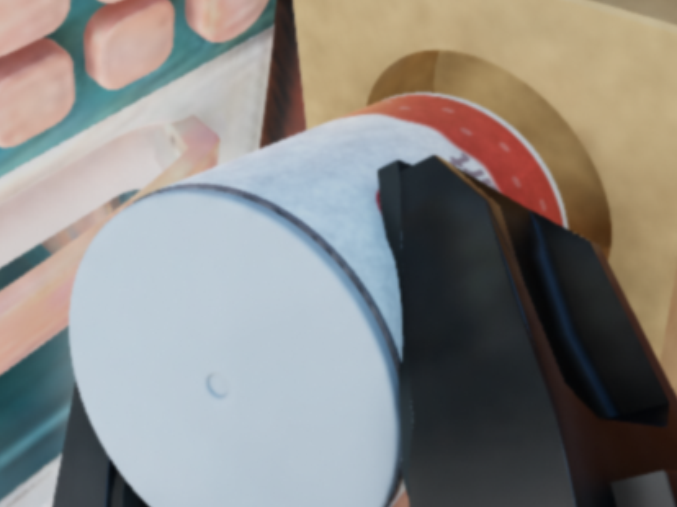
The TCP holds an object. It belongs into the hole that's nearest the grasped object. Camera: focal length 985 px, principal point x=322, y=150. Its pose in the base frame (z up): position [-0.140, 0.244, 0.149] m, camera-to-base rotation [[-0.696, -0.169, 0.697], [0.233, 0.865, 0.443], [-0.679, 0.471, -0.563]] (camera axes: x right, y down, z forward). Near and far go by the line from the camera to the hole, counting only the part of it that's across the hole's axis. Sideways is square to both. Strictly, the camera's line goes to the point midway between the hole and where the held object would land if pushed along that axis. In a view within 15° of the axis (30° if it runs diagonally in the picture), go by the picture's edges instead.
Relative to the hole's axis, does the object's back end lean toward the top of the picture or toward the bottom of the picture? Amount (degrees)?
2° up
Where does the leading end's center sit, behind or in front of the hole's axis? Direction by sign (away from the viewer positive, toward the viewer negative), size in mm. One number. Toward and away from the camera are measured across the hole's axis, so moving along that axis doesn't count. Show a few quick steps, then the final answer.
Leading end at x=436, y=226, hole at x=476, y=186
Gap along the axis ≈ 11.4 mm
Pushed straight in, it lands at x=477, y=191
Its miss has a component of 2.6 px away from the viewer
Scale that way ≈ 3.86 px/mm
Offset = 2.6 / 3.86 = 0.7 mm
=> 0.7
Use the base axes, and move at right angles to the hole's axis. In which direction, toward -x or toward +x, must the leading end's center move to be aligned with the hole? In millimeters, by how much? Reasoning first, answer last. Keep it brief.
Move toward the bottom of the picture ≈ -0.7 mm, along [-0.66, 0.75, 0.00]
Move away from the viewer ≈ -0.7 mm, along [0.75, 0.66, 0.00]
x: -0.7 × -0.66 + -0.7 × 0.75 = -0.1 mm
=> 0.1 mm -x
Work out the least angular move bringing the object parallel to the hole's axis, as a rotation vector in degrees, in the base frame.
[-17, 16, 0]
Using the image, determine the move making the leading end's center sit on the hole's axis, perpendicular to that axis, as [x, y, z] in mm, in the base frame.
[0.0, -1.0, 0.0]
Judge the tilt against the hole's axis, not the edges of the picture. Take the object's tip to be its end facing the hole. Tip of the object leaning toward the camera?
No
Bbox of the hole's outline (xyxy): [364, 49, 611, 311]
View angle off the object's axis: 30°
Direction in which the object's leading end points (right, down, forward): [0.50, -0.23, 0.83]
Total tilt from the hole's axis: 23°
